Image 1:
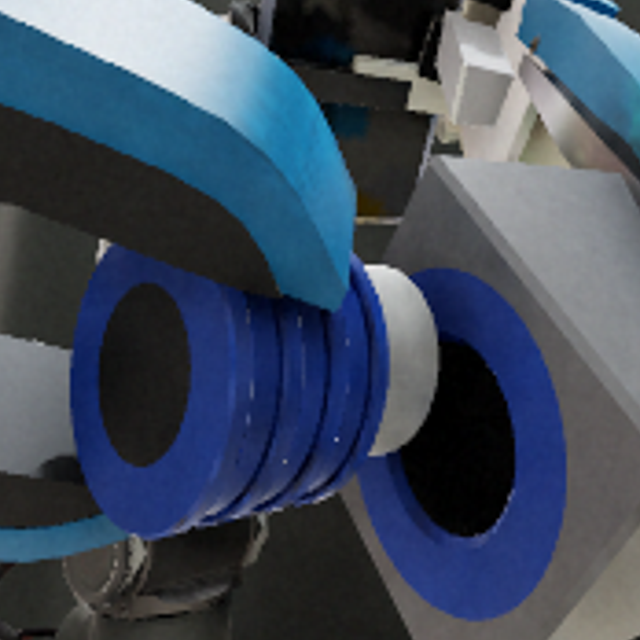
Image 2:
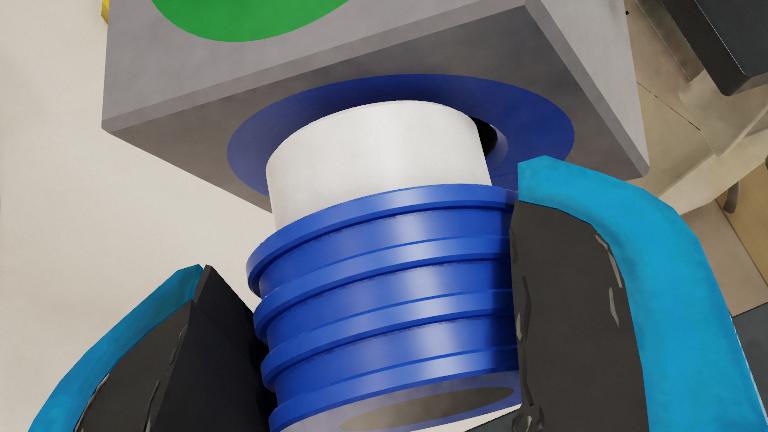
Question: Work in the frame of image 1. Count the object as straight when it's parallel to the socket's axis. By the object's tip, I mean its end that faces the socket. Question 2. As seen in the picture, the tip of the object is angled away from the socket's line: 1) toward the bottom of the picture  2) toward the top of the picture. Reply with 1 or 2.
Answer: 1
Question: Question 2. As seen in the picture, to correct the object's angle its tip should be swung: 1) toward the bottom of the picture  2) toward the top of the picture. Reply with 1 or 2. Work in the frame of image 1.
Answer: 2
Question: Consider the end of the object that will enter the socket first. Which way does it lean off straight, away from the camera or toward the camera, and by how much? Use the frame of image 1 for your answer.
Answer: Away from the camera, 8°
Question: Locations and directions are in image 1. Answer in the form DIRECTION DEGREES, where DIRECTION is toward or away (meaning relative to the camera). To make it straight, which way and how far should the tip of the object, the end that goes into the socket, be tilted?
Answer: toward 8
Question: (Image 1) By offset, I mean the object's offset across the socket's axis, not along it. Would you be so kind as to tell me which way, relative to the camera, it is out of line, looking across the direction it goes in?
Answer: Away from the camera
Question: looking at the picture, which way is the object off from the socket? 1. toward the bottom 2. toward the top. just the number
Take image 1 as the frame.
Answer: 2
